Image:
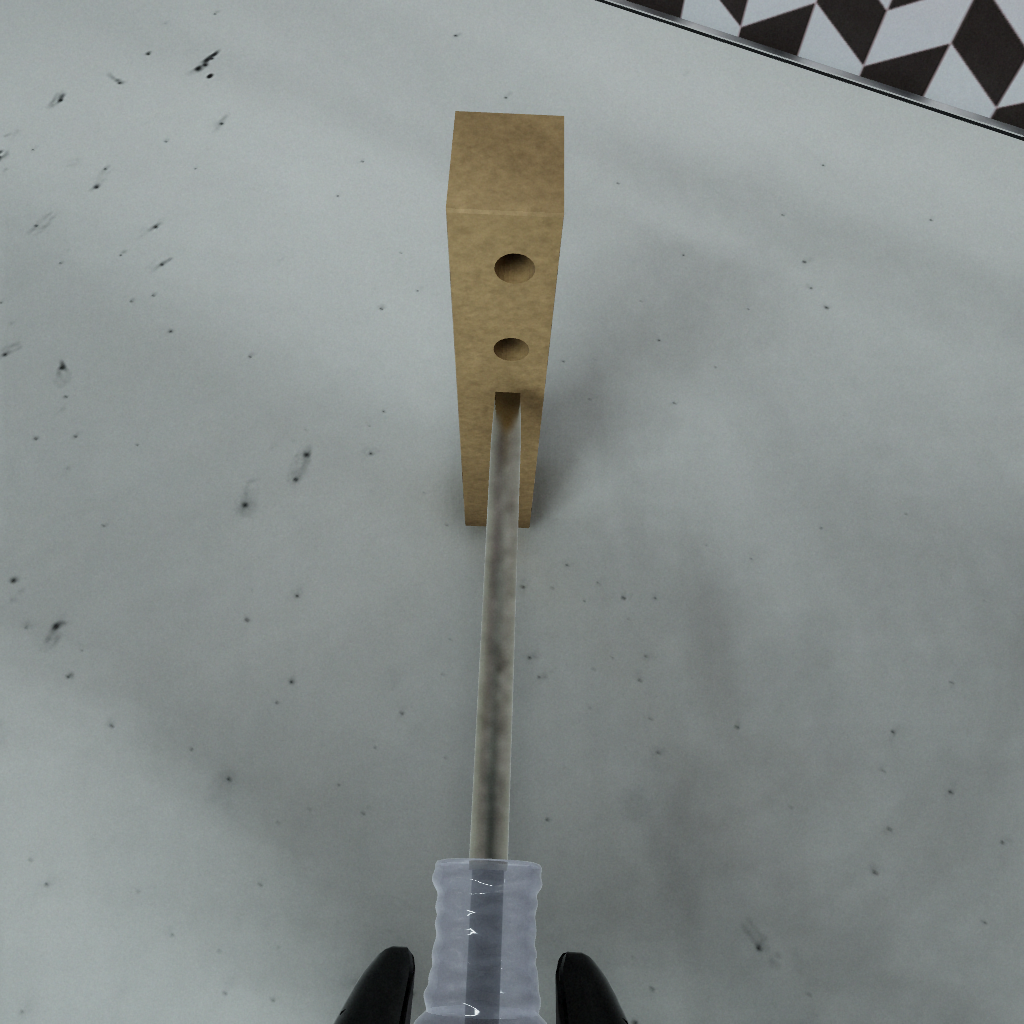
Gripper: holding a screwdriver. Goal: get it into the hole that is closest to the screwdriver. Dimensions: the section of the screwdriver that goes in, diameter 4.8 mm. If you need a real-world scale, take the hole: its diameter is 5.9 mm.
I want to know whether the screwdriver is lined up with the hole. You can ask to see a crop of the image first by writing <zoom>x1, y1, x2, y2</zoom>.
<zoom>370, 290, 660, 580</zoom>
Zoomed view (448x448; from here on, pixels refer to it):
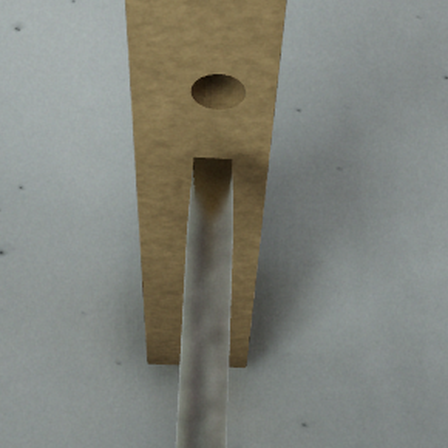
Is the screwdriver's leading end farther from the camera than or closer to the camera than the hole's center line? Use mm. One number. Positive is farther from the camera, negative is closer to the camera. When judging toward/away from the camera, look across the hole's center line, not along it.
4.6
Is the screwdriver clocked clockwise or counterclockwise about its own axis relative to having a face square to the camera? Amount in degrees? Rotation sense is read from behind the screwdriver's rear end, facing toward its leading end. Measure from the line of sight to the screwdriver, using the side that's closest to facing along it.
0 deg
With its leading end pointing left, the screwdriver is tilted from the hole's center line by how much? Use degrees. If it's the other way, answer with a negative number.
0
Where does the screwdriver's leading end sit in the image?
(212, 159)
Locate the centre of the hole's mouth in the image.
(218, 92)
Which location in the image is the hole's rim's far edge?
(217, 109)
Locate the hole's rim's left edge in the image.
(190, 91)
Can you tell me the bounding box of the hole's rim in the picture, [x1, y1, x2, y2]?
[191, 74, 245, 109]
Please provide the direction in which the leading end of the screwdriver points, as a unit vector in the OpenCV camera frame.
[0.03, -0.89, 0.46]
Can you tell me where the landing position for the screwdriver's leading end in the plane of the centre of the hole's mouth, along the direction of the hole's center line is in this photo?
(214, 119)
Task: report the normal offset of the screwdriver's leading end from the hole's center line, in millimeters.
4.6 mm
